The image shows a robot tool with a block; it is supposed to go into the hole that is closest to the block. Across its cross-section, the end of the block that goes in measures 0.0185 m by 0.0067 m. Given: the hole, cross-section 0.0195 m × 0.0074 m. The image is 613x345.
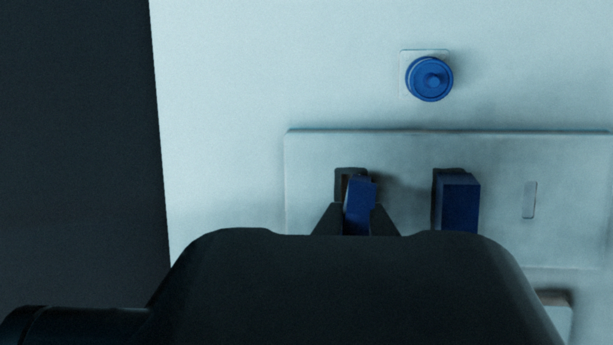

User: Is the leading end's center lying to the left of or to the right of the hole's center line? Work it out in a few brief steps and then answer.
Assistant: Leading end at (356, 198), hole at (350, 199)
Gap along the axis ≈ 1.4 mm
Pushed straight in, it lands at (357, 196)
Its miss has a component of 6.3 px to the right
Scale that way ≈ 2.7 px/mm
Offset = 6.3 / 2.7 = 2.3 mm
=> Right
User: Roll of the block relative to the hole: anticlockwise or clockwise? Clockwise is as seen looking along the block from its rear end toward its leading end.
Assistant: Clockwise
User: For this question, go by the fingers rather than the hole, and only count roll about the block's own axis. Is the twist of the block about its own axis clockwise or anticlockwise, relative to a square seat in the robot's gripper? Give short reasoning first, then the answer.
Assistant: Across its leading end, its midline runs from (348, 196) to (365, 199)
Square in the fingers, that would run from (347, 198) to (366, 198)
So it's rolled about 11° clockwise
=> Clockwise
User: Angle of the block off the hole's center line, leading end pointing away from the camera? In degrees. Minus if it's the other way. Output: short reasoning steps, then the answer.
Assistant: If it were straight, the block would be seen about 17° from end-on
It's seen about 23° from end-on
Its rear end leans 23 - 17 = 6° further from the camera, so its leading end points nearer to the camera
=> -6
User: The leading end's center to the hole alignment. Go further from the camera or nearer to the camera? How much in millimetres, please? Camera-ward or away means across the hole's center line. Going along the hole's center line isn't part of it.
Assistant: Further, 1.1 mm
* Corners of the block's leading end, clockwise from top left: (352, 173), (370, 176), (360, 221), (343, 218)
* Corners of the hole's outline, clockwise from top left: (340, 173), (360, 174), (360, 224), (340, 223)
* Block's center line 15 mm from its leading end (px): (357, 214)
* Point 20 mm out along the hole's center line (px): (348, 216)
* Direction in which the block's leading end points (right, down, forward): [0.09, -0.34, 0.94]
